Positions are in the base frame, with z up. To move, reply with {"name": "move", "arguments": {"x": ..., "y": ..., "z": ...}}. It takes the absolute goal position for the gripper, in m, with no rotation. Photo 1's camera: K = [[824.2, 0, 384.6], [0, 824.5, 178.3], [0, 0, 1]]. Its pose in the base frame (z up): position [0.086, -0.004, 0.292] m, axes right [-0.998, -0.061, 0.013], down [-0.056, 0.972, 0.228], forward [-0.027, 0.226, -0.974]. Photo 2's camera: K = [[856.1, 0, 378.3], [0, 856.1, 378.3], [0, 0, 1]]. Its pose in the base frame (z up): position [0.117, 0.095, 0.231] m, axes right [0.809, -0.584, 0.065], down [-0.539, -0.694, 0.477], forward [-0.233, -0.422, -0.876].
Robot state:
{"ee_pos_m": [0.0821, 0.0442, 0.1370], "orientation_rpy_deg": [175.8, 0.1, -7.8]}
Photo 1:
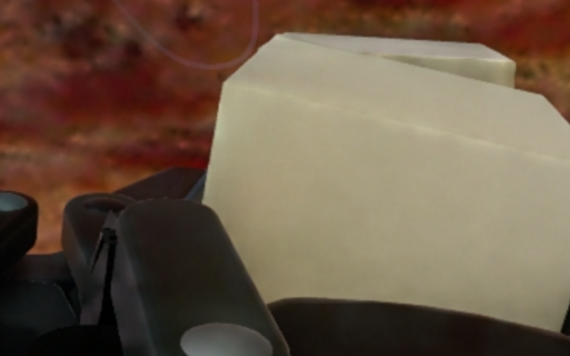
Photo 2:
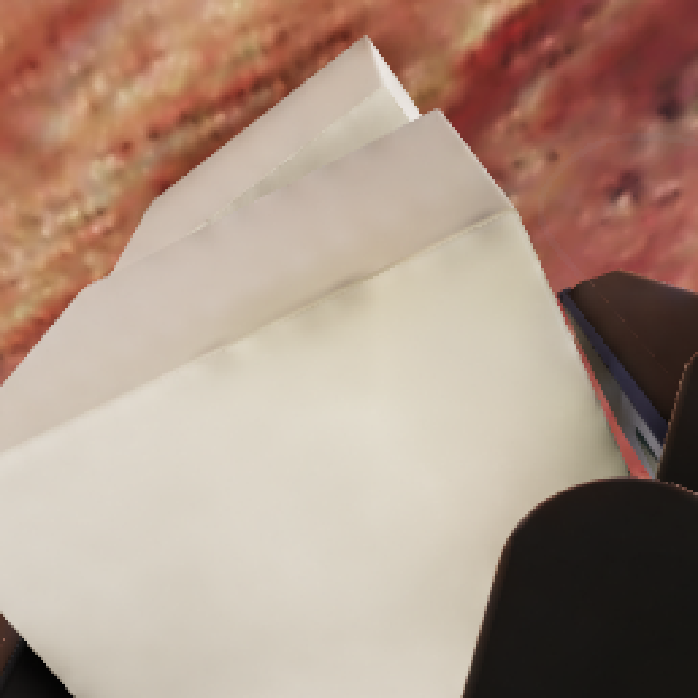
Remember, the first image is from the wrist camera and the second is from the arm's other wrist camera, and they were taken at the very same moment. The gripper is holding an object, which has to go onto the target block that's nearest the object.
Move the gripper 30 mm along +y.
{"name": "move", "arguments": {"x": 0.0821, "y": 0.0742, "z": 0.1370}}
